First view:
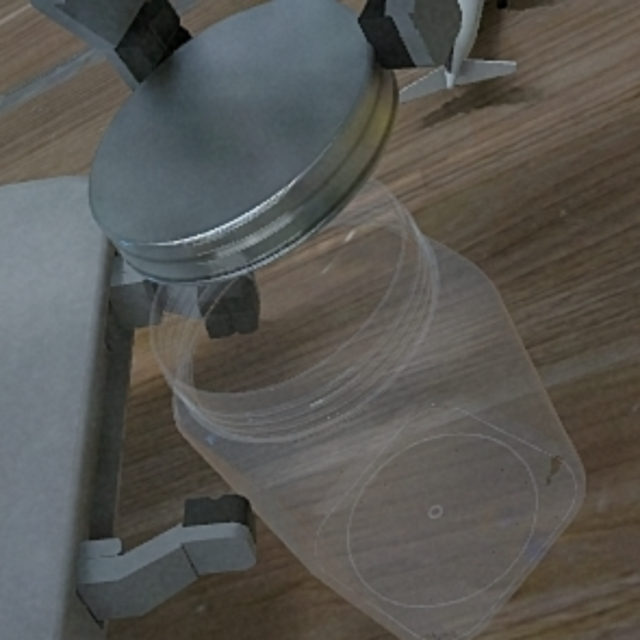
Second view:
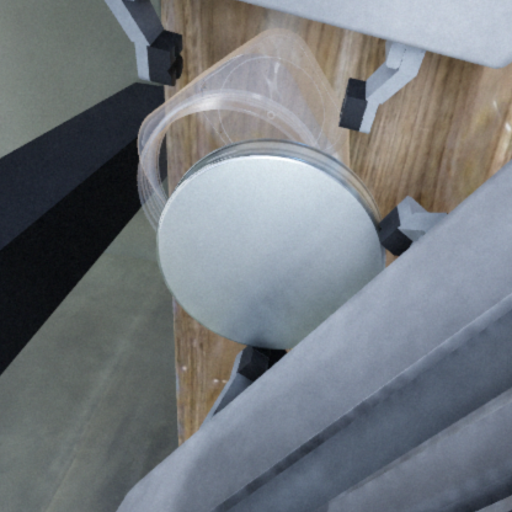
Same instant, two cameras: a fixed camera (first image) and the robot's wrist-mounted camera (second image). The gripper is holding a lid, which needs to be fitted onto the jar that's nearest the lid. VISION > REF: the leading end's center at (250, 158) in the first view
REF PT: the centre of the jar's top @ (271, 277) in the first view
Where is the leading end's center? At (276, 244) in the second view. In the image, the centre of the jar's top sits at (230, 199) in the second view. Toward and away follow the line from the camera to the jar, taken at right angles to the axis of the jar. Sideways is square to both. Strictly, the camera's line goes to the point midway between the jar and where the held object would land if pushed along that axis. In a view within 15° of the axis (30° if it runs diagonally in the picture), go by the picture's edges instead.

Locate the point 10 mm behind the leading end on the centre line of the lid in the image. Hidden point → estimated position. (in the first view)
(231, 130)
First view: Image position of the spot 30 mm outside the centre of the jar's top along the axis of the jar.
(216, 197)
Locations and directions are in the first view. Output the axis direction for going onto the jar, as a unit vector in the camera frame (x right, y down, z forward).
[0.46, 0.49, 0.74]
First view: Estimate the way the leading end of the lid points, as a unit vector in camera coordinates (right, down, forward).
[0.48, 0.48, 0.73]
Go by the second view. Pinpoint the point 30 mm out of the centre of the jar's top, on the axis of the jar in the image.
(212, 235)
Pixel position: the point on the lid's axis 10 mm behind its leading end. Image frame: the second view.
(272, 257)
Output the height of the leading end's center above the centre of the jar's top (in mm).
20.4
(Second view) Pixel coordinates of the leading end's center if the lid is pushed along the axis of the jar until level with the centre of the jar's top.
(282, 219)
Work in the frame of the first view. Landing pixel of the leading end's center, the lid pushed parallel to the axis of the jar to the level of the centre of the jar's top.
(285, 212)
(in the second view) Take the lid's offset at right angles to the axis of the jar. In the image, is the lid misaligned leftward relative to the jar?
No
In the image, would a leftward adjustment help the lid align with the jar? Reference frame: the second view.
Yes
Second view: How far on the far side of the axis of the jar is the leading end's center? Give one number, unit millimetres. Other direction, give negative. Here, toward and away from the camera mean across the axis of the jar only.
0.6
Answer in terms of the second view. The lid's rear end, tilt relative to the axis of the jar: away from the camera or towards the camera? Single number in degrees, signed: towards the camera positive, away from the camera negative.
1
